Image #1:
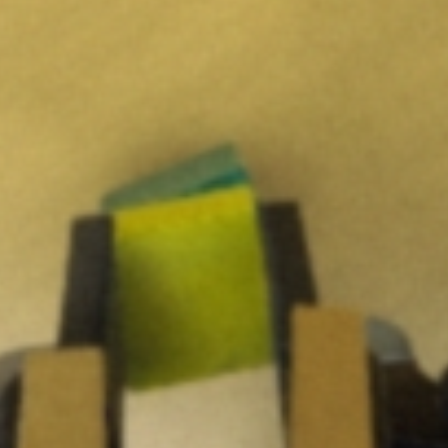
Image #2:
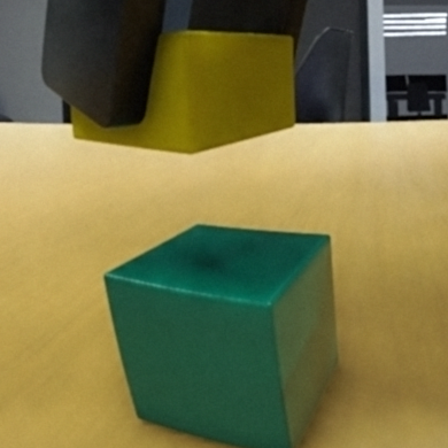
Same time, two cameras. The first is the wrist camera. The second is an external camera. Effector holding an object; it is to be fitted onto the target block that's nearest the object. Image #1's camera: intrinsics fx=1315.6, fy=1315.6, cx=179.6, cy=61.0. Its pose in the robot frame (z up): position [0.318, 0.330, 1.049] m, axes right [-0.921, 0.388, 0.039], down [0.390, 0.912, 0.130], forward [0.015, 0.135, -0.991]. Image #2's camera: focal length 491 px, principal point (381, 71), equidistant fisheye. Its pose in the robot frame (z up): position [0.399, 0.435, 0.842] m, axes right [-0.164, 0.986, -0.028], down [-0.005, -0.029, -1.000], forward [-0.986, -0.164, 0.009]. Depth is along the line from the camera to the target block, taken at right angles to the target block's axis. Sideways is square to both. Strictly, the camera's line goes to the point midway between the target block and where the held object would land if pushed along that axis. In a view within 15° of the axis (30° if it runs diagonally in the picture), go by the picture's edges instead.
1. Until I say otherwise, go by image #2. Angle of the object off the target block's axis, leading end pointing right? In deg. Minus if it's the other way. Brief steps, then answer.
Leading end at (184, 134)
10 mm back along its center line: (181, 69)
If it were straight, that would be at (182, 69)
The difference has a component of 0.6 px left
At about 6.33 px/mm, that's 0.6 / 6.33 = 0.1 mm
Its tail end leans asin(0.1 / 10) = 1° that way, so its leading end points right
So: 1
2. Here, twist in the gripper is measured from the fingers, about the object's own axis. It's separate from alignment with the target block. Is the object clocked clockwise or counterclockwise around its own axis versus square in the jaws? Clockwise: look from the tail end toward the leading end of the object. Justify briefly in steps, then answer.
Across its leading end, its midline runs from (131, 129) to (251, 140)
Square in the fingers, that would run from (137, 128) to (245, 141)
So it's rolled about 6° counterclockwise
So: Counterclockwise
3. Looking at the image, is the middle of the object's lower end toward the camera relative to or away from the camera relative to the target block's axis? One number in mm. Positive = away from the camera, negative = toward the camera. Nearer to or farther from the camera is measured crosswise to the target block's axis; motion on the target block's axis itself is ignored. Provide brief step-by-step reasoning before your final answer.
Image #2: leading end at (184, 134), target block at (224, 254)
Image #1: leading end at (189, 272), target block at (199, 266)
Let g be the gap along the axis, d the offset away from image #2's camera, and s the offset to the right in image #2
s ≈ -4.8 mm
In image #2 it looks 18.8 mm out along the axis: 0.94 g + 0.34 d + 0.01 s = 18.8
In image #1 it looks 0.8 mm out along the axis: 0.29 g - 0.66 d + 0.7 s = 0.8
Solving: g = 19.3 mm, d = 2.2 mm
So: 2.2
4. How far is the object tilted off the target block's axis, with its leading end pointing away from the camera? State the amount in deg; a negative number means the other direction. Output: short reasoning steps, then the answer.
If it were straight, the object would be seen about 84° from end-on
It's seen about 82° from end-on
Its tail end leans 84 - 82 = 2° toward the camera, so its leading end points away from the camera
So: 2
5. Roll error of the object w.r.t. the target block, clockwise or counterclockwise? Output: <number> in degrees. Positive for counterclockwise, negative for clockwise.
-11
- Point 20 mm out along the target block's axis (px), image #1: (205, 300)
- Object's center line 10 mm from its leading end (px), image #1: (190, 292)
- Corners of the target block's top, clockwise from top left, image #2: (99, 273), (196, 222), (332, 233), (271, 304)
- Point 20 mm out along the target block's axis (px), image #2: (214, 129)
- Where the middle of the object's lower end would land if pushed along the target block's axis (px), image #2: (194, 252)
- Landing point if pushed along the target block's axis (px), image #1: (185, 242)
